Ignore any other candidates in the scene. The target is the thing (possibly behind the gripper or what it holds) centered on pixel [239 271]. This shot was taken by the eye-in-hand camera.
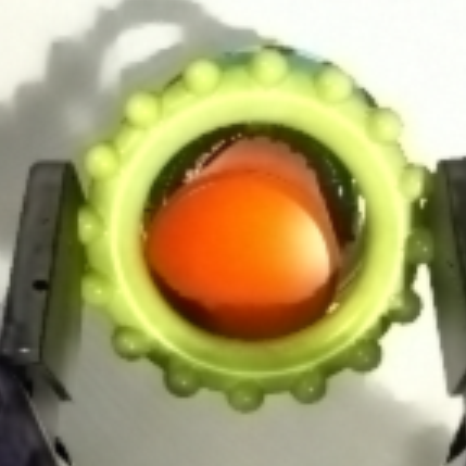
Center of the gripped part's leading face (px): [253, 228]
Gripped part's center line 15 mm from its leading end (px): [256, 243]
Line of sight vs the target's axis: 15 deg
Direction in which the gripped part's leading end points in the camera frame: [-0.03, 0.06, 1.00]
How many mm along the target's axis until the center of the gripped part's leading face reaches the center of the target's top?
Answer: Unclear when looking along the axis: roughly 1 to 18 mm. A look from the side would settle it.
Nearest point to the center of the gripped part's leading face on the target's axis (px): [237, 275]
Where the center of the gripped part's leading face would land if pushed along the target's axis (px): [254, 224]
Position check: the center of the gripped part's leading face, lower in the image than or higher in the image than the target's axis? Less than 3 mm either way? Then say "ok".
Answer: Higher
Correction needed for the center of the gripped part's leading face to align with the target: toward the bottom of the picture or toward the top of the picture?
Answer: Down
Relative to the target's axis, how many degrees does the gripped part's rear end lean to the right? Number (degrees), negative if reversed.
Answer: +5
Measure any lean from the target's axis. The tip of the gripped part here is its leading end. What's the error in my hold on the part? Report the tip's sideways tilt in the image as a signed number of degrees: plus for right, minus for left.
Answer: -5°
